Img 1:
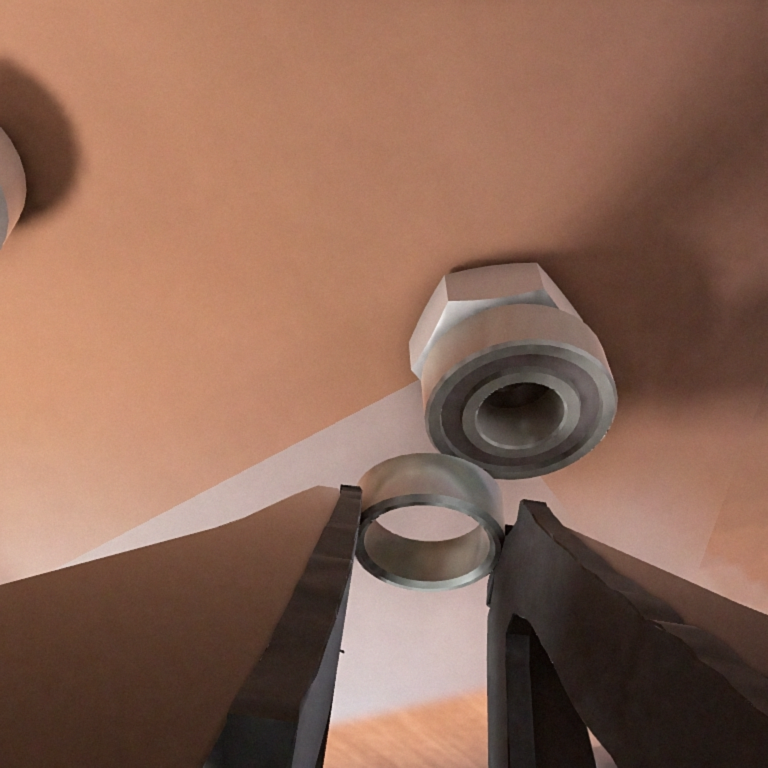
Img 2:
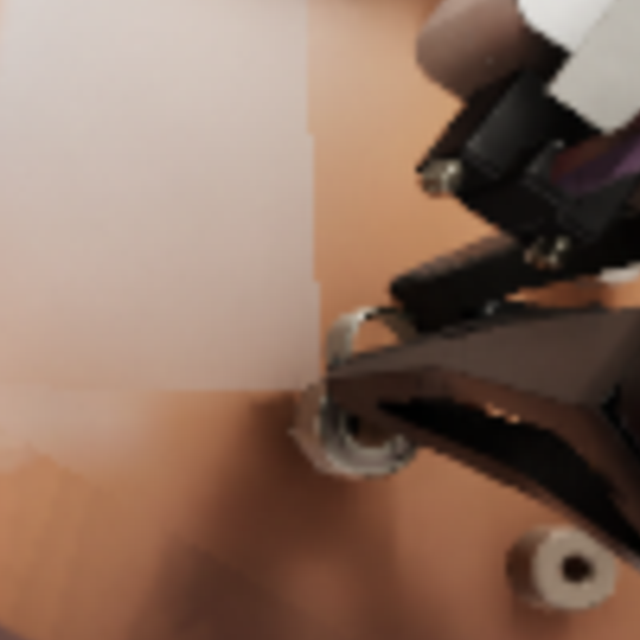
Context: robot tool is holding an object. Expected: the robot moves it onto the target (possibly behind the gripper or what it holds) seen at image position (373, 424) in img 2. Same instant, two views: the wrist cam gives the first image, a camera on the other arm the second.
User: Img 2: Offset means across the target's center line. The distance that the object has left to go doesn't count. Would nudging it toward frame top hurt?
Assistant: Yes

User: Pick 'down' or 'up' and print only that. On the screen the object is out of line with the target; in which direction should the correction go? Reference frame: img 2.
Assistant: down

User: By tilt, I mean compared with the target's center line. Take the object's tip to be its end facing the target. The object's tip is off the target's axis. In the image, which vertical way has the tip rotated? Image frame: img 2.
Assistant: Down

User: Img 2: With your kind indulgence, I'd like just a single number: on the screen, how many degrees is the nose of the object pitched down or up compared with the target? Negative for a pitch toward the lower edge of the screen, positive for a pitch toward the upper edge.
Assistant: -4.4°

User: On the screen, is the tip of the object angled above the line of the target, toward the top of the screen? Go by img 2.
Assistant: No

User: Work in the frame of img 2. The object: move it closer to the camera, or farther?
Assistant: Farther

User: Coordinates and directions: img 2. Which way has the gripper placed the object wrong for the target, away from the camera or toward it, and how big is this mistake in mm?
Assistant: Toward the camera, 2 mm.

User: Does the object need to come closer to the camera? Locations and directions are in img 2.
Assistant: No.
